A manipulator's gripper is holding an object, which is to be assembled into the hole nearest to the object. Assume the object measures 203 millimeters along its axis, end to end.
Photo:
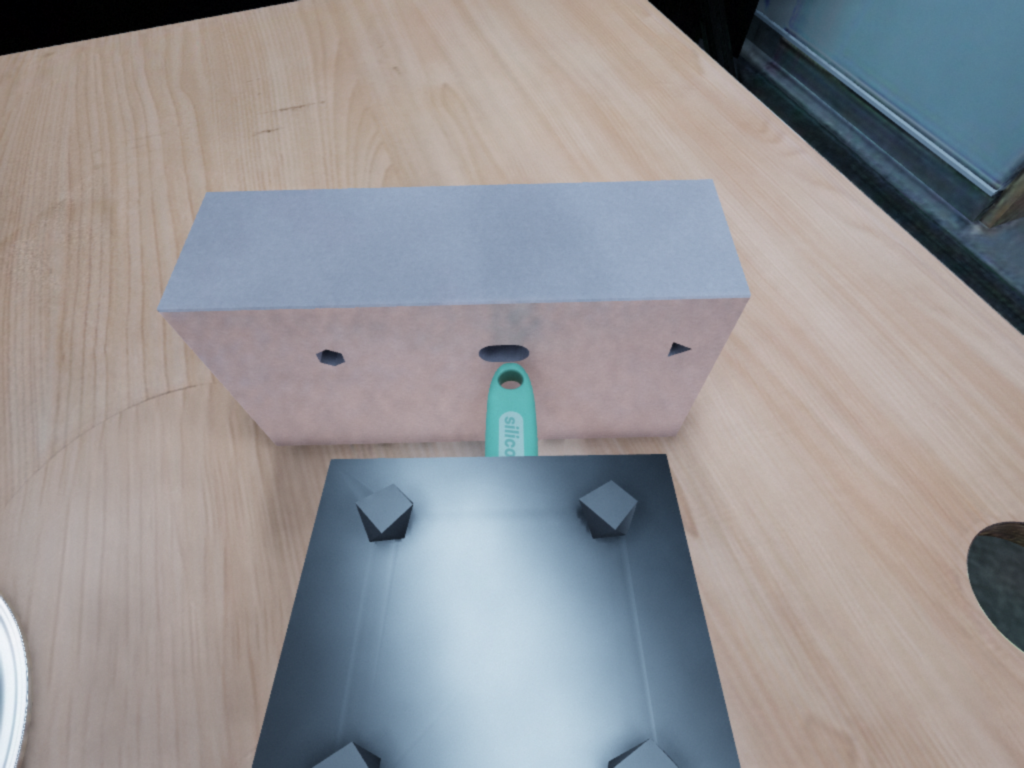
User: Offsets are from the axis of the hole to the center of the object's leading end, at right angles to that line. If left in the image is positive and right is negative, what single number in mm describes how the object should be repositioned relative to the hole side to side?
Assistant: +2.0 mm

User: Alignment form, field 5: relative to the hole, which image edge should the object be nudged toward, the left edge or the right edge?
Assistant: Left edge

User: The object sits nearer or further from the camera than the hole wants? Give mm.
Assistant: Further, 2.7 mm.

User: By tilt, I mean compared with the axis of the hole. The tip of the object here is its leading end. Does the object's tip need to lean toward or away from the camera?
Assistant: It needs to lean toward the camera.

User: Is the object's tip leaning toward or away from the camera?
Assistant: It's leaning away from the camera.
